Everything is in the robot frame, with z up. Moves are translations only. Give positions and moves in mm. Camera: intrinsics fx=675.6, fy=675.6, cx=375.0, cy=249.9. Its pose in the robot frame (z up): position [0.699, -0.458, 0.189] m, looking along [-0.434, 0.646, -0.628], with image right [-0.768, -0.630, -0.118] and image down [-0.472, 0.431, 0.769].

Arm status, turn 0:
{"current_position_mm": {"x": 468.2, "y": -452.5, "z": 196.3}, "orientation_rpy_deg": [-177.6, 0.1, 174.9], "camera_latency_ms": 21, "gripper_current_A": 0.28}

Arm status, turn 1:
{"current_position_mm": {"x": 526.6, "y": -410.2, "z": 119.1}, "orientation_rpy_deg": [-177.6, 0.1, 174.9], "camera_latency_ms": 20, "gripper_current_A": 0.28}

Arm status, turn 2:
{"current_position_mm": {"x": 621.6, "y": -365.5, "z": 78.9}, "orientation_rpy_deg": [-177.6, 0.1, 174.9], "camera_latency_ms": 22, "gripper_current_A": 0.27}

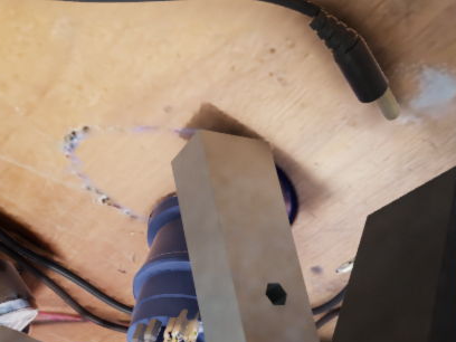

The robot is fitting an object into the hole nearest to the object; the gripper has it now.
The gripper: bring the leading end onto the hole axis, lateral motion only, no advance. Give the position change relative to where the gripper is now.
{"x": 5.8, "y": 0.0, "z": 0.3}

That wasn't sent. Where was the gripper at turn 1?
{"x": 526.6, "y": -410.2, "z": 119.1}

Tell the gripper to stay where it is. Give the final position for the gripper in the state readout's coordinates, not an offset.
{"x": 621.6, "y": -365.5, "z": 78.9}
